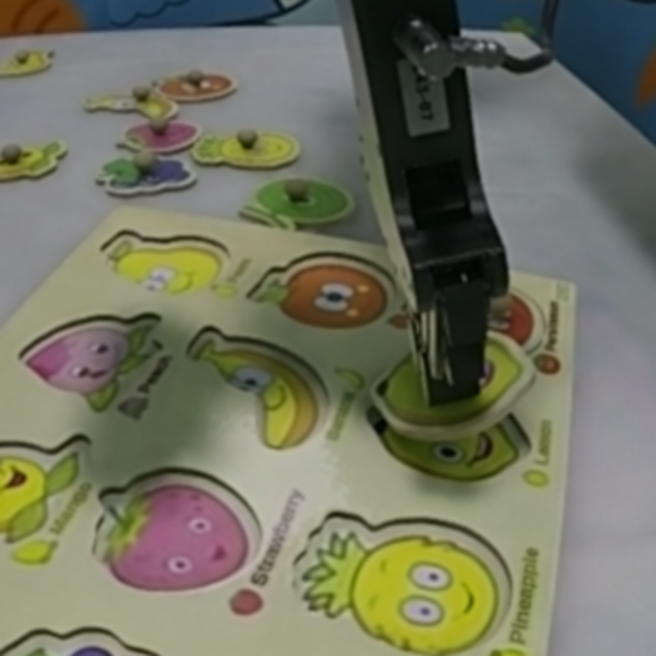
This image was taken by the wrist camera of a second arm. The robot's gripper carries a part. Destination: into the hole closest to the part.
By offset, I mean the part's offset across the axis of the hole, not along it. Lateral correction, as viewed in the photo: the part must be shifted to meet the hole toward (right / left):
Right

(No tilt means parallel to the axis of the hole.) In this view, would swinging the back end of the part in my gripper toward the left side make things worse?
Yes

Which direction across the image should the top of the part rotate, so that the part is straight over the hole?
Right

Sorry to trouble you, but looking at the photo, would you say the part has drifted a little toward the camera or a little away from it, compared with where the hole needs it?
away
